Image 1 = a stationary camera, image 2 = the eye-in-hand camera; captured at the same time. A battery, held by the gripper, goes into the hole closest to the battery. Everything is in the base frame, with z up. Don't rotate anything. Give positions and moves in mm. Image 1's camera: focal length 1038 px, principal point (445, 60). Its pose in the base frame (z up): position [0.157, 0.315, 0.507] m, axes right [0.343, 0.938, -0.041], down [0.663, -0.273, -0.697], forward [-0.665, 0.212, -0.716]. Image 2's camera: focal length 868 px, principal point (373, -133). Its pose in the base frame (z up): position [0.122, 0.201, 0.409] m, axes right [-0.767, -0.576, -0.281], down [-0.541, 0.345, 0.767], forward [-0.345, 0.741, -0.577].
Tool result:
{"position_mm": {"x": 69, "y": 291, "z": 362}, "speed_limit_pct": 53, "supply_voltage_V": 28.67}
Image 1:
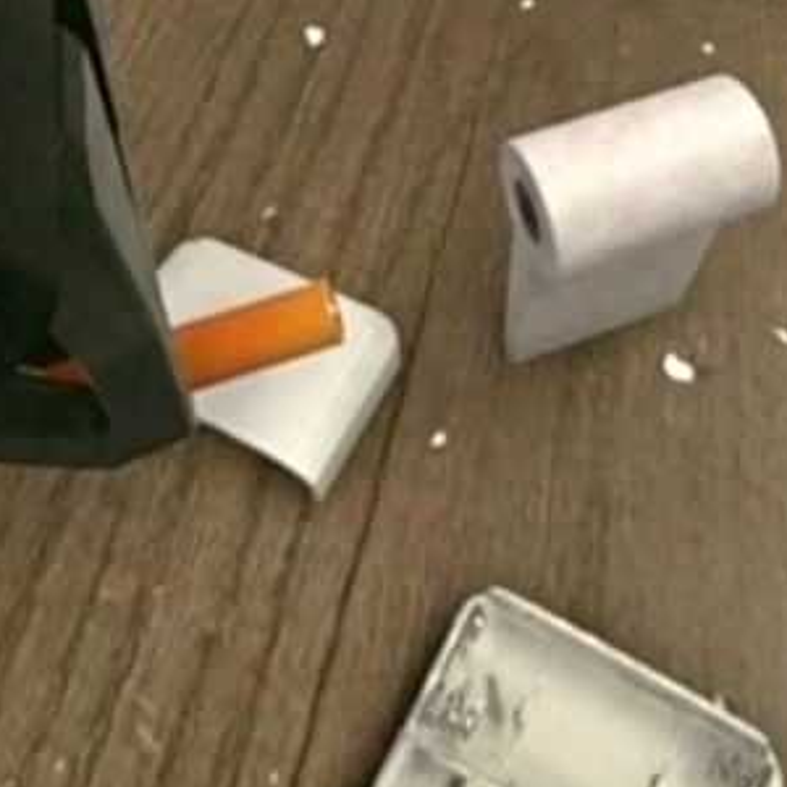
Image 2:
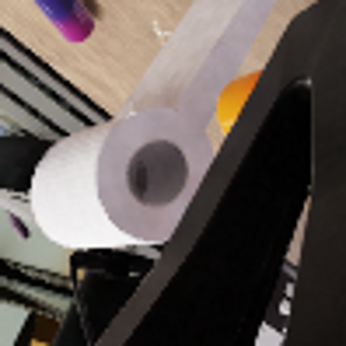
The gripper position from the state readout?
{"x": 69, "y": 291, "z": 362}
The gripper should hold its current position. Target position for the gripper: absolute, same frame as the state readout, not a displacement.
{"x": 69, "y": 291, "z": 362}
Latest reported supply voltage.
28.67 V
